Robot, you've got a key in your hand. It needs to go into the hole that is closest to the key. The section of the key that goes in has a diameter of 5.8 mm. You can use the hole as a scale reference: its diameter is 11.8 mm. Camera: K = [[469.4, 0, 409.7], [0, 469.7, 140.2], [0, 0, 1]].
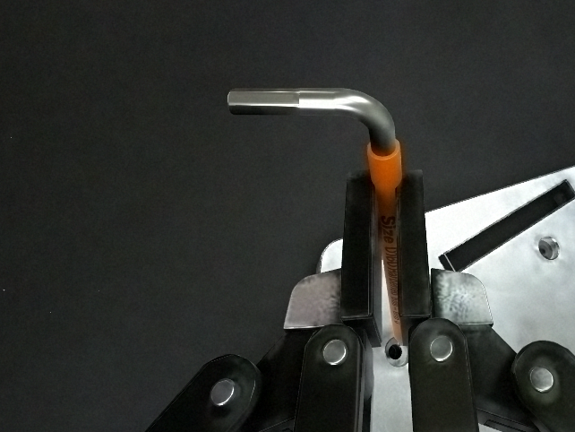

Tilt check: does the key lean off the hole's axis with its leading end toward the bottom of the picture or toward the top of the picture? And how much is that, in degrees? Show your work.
Leading end at (403, 341)
50 mm back along its center line: (398, 299)
If it were straight, that would be at (436, 333)
The difference has a component of 34.2 px toward the top of the picture
At about 2.86 px/mm, that's 34.2 / 2.86 = 12.0 mm
Its back end leans asin(12.0 / 50) = 14° that way, so its leading end points toward the bottom of the picture
Answer: 14° down

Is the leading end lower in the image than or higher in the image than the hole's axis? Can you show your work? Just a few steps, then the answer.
Leading end at (403, 341), hole at (398, 351)
Gap along the axis ≈ 2.9 mm
Pushed straight in, it lands at (401, 341)
Its miss has a component of 9.7 px toward the top of the picture
Scale that way ≈ 2.36 px/mm
Offset = 9.7 / 2.36 = 4.1 mm
Answer: higher

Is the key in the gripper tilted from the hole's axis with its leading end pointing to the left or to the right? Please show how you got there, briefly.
Leading end at (403, 341)
50 mm back along its center line: (398, 299)
If it were straight, that would be at (436, 333)
The difference has a component of 35.1 px to the left
At about 2.59 px/mm, that's 35.1 / 2.59 = 13.6 mm
Its back end leans asin(13.6 / 50) = 16° that way, so its leading end points to the right
Answer: right
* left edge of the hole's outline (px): (385, 351)
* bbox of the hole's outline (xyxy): [386, 337, 410, 365]
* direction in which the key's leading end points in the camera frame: [0.02, 0.64, 0.77]
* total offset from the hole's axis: 4.3 mm
